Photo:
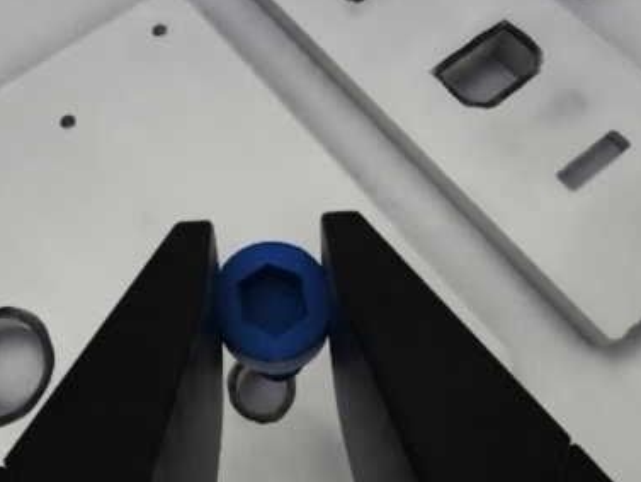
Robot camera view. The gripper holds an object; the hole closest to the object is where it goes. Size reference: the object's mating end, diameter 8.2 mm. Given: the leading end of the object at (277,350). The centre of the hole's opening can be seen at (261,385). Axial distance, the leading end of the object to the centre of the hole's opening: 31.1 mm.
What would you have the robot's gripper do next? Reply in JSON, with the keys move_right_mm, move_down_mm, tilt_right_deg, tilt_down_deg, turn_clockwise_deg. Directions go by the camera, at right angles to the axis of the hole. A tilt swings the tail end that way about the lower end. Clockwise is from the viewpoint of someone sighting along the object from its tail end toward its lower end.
{"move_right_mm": -2.8, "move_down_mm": 0.2, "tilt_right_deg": 1, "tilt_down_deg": 0, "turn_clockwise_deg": 0}
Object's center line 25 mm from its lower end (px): (272,305)
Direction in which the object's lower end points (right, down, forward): [0.10, 0.46, 0.88]
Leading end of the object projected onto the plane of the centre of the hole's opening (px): (276,384)
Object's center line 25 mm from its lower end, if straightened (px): (277,306)
